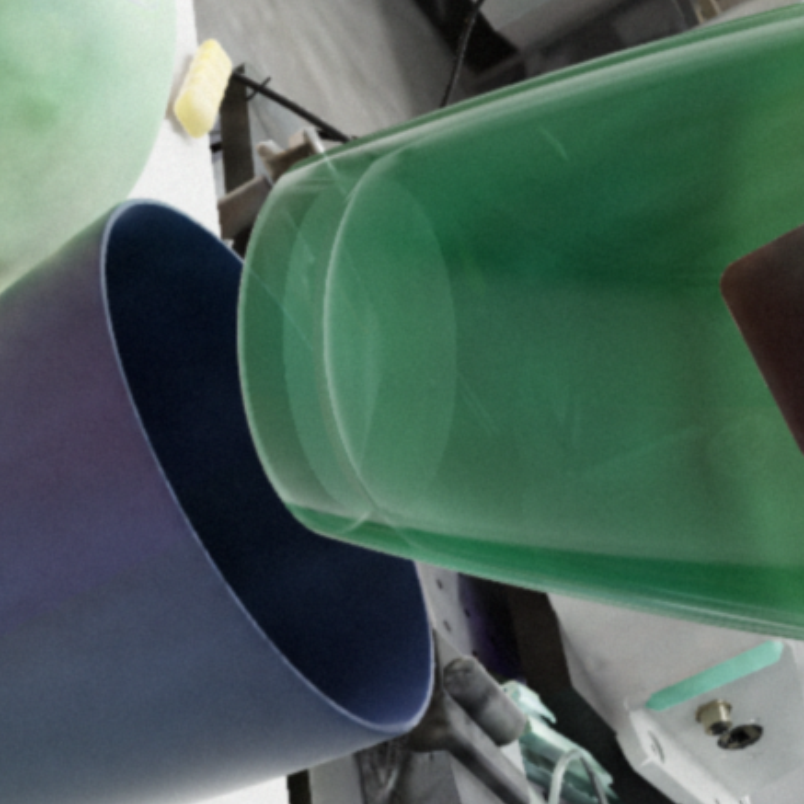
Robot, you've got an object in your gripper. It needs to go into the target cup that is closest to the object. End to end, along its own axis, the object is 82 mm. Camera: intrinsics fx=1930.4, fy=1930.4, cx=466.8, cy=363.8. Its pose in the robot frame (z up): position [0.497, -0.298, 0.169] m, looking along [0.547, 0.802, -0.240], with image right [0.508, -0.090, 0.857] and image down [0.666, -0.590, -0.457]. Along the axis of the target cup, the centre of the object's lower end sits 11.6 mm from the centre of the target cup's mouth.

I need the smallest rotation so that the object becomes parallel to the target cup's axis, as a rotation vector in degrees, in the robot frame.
[-22, -13, 0]
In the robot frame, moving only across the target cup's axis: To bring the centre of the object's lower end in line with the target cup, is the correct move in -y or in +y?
-y
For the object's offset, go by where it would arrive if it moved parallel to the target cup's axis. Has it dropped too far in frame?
No
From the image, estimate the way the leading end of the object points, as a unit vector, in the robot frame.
[-0.23, 0.38, -0.90]
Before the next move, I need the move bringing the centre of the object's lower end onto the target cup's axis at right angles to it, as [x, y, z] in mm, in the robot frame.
[4.5, -11.4, 0.0]
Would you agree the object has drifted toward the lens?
No
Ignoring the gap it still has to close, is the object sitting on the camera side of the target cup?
No
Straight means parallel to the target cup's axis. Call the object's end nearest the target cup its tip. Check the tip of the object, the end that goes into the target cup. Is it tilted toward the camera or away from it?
Away from it
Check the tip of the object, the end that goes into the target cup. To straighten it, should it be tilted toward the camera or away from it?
Toward the camera
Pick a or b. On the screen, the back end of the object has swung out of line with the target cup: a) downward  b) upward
a
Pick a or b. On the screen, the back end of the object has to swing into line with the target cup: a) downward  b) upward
b
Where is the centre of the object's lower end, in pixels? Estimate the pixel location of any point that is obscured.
(328, 346)
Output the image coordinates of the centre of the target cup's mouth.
(275, 460)
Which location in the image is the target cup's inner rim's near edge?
(176, 521)
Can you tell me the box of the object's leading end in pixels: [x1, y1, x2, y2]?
[232, 156, 408, 537]
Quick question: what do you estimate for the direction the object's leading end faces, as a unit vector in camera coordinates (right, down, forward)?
[-0.92, 0.04, 0.39]
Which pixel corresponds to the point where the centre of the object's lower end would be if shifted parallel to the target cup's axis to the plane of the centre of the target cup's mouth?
(256, 386)
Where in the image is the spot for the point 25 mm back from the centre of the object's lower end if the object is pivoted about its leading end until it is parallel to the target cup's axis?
(488, 258)
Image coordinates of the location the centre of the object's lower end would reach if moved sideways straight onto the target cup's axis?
(349, 420)
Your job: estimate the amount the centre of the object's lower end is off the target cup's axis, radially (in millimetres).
12 mm
